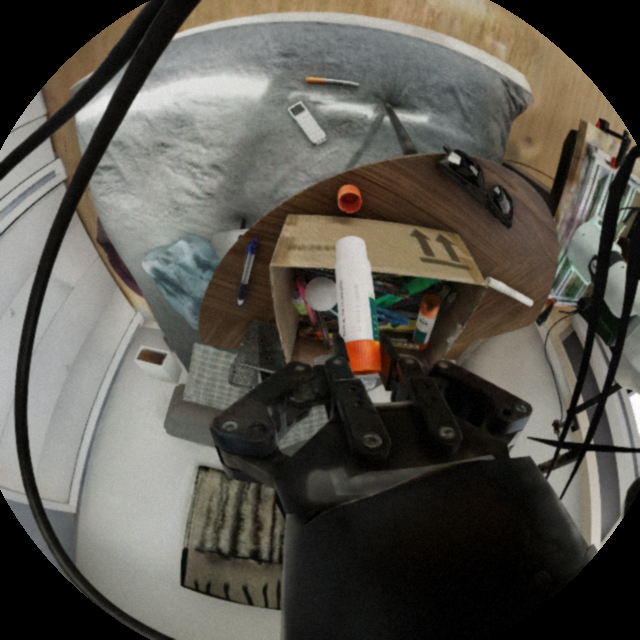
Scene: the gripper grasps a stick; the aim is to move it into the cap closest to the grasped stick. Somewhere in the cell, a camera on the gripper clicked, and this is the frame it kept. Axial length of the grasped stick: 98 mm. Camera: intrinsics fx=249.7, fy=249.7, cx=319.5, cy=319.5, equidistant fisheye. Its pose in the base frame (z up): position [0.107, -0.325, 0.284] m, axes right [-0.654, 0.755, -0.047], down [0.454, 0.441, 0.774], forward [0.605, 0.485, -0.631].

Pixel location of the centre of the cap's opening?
(349, 202)
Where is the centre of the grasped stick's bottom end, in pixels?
(350, 245)
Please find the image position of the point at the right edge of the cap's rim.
(360, 201)
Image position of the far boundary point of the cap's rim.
(350, 212)
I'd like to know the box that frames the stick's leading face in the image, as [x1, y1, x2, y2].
[335, 236, 365, 253]
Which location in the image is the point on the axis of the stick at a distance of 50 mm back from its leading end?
(356, 303)
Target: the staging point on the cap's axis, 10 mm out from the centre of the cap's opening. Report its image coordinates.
(350, 206)
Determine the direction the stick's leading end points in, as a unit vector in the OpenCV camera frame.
[-0.03, -0.94, 0.34]
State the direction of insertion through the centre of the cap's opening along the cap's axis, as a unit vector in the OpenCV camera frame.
[0.05, -0.77, 0.63]
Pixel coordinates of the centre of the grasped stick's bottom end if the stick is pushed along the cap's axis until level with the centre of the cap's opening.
(346, 199)
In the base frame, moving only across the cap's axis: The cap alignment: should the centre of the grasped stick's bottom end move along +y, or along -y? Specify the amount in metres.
+y, 0.0056 m
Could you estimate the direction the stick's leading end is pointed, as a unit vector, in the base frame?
[-0.20, -0.27, -0.94]
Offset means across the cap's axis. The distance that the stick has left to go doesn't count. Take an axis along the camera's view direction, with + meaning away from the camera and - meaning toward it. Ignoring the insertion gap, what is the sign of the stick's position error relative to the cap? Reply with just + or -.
-
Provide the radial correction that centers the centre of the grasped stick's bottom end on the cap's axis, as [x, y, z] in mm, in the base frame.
[-0.2, 5.6, 0.0]
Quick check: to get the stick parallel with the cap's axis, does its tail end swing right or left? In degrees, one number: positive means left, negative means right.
1
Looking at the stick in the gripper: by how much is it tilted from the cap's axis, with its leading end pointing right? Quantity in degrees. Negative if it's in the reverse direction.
-1
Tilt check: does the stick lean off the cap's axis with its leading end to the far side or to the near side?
Near side
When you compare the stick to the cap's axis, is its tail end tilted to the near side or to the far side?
Far side
